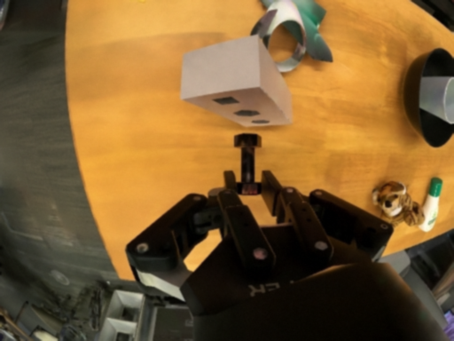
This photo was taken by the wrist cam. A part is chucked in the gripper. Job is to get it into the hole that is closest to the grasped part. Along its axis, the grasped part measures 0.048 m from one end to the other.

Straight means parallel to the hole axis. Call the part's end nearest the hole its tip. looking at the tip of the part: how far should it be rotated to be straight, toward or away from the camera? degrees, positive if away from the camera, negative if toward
-3.2°
